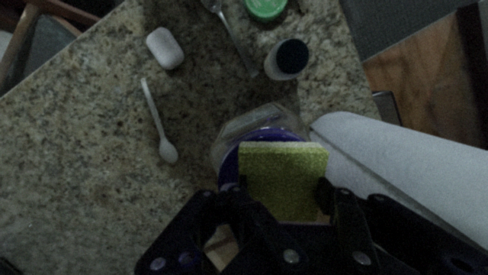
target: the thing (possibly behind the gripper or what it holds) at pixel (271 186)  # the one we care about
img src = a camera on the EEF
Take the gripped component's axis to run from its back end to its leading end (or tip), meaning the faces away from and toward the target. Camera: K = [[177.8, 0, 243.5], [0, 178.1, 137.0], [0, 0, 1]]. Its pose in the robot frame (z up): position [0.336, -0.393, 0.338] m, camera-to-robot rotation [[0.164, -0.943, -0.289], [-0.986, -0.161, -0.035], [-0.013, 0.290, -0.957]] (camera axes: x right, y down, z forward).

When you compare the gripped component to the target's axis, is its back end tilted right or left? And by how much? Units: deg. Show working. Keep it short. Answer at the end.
Leading end at (274, 194)
20 mm back along its center line: (277, 209)
If it were straight, that would be at (277, 207)
The difference has a component of 0.7 px left
At about 1.14 px/mm, that's 0.7 / 1.14 = 0.6 mm
Its back end leans asin(0.6 / 20) = 2° that way, so its leading end points right
Answer: Left, 2 deg
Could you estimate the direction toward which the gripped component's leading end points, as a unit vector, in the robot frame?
[0.10, 0.01, -0.99]
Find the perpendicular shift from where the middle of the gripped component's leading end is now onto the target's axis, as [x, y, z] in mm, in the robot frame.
[0.3, 1.4, 0.0]
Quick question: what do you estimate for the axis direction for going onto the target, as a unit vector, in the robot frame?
[0.00, 0.00, -1.00]
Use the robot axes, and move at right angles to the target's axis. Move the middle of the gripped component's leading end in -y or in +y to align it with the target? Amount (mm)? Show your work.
Move right ≈ -1.1 mm, along [0.41, -0.91, 0.00]
Move away from the camera ≈ -0.9 mm, along [-0.91, -0.41, 0.00]
y: -1.1 × -0.91 + -0.9 × -0.41 = 1.4 mm
Answer: +y, 1.4 mm
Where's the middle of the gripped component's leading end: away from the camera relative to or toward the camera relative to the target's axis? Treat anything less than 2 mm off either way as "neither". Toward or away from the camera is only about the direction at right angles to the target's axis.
neither
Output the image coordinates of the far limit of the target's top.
(281, 228)
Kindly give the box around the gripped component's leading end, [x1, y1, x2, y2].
[238, 140, 319, 236]
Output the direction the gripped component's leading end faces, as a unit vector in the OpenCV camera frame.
[0.02, -0.39, 0.92]
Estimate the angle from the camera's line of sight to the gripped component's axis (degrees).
41 deg
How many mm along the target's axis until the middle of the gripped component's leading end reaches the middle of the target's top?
12.8 mm
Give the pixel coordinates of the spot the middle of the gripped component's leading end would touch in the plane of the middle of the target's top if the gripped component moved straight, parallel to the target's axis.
(272, 187)
